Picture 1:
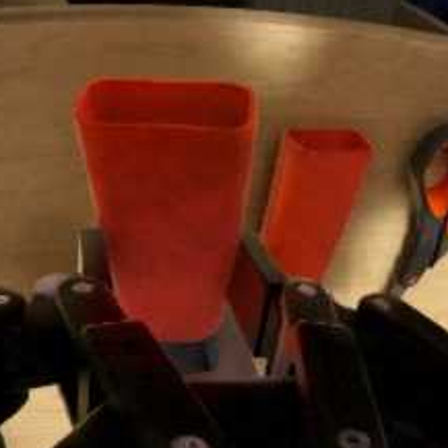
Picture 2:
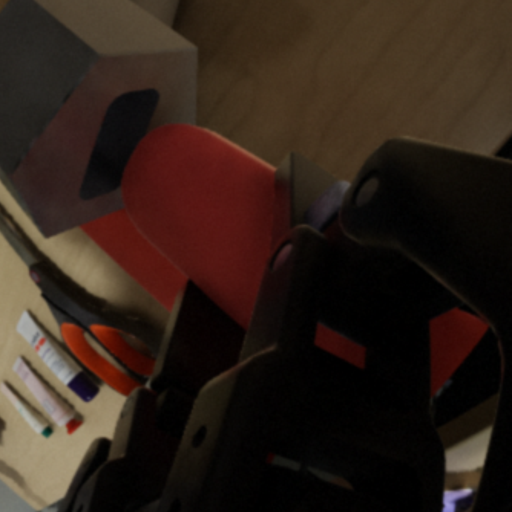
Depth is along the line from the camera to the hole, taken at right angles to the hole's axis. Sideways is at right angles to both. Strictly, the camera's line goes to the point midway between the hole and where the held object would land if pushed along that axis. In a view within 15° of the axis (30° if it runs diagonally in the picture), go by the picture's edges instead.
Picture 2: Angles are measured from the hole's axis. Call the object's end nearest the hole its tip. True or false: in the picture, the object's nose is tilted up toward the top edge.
False
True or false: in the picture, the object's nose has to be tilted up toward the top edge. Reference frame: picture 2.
True
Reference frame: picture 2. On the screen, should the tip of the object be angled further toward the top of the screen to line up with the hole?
Yes
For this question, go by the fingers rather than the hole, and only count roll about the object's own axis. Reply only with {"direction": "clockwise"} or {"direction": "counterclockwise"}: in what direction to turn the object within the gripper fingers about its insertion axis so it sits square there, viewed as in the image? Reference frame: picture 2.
{"direction": "counterclockwise"}
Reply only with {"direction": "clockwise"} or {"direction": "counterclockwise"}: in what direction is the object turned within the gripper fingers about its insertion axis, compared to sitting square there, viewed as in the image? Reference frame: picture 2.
{"direction": "clockwise"}
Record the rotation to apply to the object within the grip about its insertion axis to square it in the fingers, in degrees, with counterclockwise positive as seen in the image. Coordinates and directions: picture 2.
+11°
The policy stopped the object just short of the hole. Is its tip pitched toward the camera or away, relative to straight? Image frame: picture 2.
Its tip is pitched away from the camera.
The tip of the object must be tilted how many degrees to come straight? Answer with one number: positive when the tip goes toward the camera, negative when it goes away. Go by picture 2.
+3°
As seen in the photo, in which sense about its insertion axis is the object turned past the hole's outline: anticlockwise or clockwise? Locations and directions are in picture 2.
clockwise
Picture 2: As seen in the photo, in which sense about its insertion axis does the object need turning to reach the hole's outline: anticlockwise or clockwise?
anticlockwise
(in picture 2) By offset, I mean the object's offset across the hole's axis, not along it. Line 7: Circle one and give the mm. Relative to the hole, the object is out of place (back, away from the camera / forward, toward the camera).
Back, away from the camera, 10 mm
